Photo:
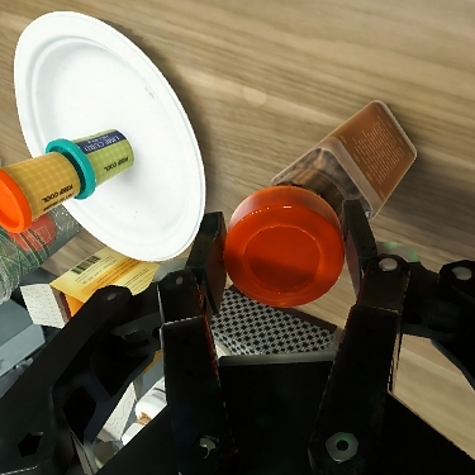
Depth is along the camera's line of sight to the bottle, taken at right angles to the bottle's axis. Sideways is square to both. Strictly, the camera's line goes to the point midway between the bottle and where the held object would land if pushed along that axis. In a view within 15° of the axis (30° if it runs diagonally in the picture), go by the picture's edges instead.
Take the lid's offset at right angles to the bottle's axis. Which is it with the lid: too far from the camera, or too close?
Too close to the camera, 6 mm.
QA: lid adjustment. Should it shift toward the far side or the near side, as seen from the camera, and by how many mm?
Far side, 6 mm
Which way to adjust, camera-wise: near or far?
Far.
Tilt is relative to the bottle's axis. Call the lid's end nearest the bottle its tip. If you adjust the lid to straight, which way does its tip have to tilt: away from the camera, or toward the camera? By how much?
Toward the camera, 19.4 degrees
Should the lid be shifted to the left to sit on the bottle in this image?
Yes
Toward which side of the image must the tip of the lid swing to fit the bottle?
Right
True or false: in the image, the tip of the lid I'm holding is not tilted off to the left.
False
